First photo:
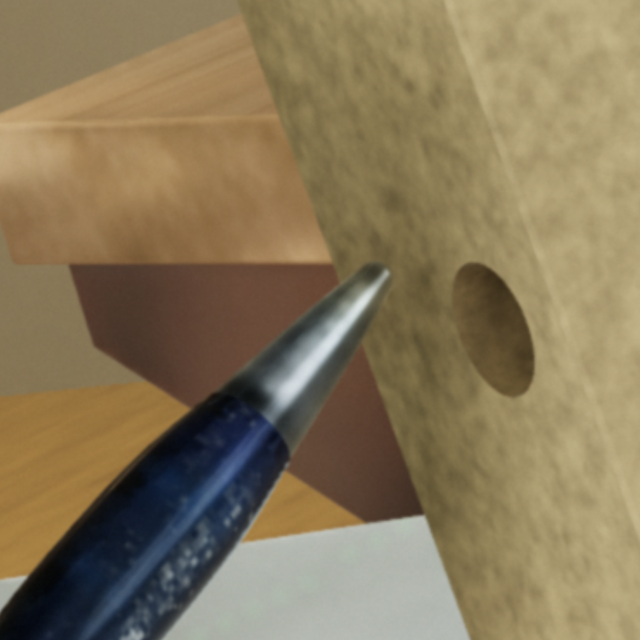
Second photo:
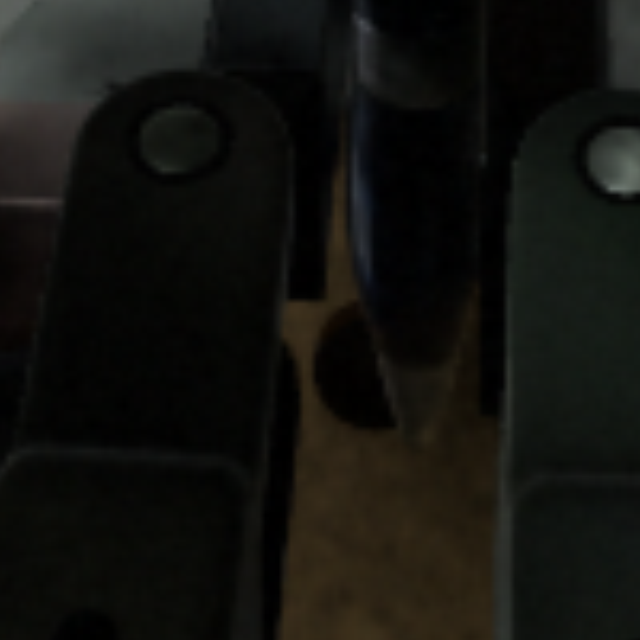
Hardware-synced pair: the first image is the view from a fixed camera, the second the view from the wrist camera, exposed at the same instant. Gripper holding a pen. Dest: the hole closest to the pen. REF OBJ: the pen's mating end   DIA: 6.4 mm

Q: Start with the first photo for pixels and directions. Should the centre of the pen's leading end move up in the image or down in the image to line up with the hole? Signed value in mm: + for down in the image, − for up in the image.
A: 7.9
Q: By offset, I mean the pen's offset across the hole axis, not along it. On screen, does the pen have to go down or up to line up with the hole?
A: Down
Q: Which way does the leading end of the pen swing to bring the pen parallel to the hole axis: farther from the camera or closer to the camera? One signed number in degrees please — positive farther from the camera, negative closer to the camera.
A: 0
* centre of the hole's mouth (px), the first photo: [493, 329]
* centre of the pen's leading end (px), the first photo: [383, 270]
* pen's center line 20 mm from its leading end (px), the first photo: [239, 439]
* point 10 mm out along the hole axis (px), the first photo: [393, 370]
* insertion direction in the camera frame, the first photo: [0.82, -0.34, 0.46]
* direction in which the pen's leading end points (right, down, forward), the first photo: [0.58, -0.71, 0.40]
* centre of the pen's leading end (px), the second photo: [419, 441]
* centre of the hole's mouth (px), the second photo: [376, 363]
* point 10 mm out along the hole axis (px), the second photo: [381, 344]
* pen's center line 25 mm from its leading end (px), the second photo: [418, 267]
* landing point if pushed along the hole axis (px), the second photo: [415, 450]
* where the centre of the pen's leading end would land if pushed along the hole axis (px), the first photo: [444, 246]
